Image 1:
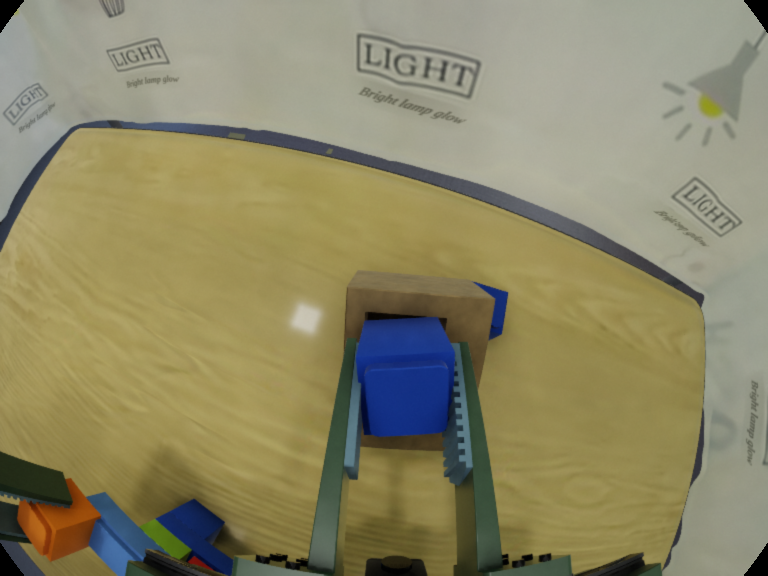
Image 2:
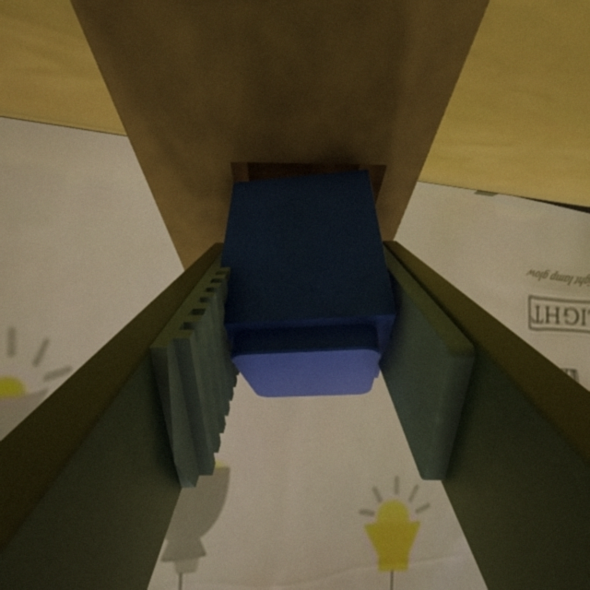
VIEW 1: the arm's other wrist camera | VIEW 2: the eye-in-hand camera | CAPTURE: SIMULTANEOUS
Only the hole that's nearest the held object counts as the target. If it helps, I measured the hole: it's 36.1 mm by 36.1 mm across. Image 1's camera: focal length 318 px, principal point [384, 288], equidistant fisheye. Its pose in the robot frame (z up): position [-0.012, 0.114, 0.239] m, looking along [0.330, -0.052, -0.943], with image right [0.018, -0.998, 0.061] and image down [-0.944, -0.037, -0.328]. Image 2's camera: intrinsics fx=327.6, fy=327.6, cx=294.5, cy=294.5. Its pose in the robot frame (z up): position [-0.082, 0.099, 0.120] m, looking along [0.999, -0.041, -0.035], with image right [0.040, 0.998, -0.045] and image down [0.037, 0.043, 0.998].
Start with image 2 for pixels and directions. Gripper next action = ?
Roll the held object 8 deg clockwise, as seen from its back end. Then guide it straight in.
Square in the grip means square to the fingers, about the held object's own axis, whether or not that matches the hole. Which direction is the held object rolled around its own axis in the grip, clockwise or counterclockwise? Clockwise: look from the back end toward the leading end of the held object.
Counterclockwise
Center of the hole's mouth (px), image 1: [402, 352]
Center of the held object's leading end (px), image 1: [402, 352]
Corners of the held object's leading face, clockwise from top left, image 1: [364, 320], [437, 316], [437, 381], [369, 384]
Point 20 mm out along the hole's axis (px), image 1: [404, 373]
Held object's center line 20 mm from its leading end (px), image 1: [404, 372]
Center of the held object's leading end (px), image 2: [305, 224]
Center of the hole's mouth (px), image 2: [305, 221]
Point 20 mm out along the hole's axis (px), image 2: [306, 280]
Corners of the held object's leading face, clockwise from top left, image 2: [233, 181], [368, 168], [361, 257], [260, 264]
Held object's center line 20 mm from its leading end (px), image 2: [306, 284]
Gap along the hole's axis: 1 mm
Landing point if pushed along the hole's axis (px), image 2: [305, 222]
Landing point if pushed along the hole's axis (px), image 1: [402, 351]
